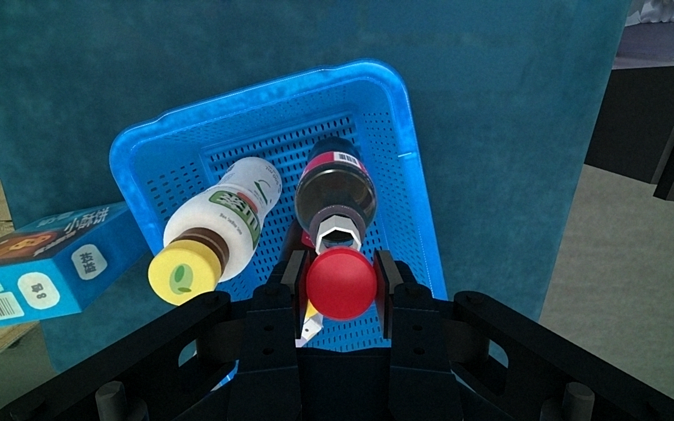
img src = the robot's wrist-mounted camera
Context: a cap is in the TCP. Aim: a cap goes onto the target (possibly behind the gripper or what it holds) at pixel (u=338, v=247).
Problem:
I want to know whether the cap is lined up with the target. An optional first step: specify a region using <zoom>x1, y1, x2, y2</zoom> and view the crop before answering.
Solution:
<zoom>250, 210, 380, 340</zoom>
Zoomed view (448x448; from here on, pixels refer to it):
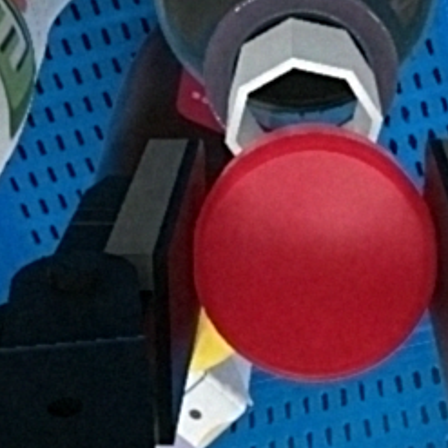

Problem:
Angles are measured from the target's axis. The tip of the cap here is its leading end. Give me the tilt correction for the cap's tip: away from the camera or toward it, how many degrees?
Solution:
Toward the camera, 22.0°

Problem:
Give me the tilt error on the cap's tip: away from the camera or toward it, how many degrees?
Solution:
Away from the camera, 22.0°

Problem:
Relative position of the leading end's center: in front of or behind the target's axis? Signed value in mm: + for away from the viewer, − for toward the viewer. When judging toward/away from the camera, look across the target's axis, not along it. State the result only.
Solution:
2.8

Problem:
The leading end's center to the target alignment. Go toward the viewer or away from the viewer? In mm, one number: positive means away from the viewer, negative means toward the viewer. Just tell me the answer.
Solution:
-2.8

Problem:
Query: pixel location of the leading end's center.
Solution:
[313, 233]

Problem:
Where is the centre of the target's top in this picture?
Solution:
[304, 130]

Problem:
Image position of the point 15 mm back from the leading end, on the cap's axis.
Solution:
[314, 251]

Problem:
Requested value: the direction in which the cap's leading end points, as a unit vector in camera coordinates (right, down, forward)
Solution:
[0.00, 0.04, 1.00]

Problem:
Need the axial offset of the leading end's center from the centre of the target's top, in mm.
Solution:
26.7

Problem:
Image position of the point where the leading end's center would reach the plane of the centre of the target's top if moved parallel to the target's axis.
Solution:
[308, 146]

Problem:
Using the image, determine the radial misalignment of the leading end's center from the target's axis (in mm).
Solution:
2.8
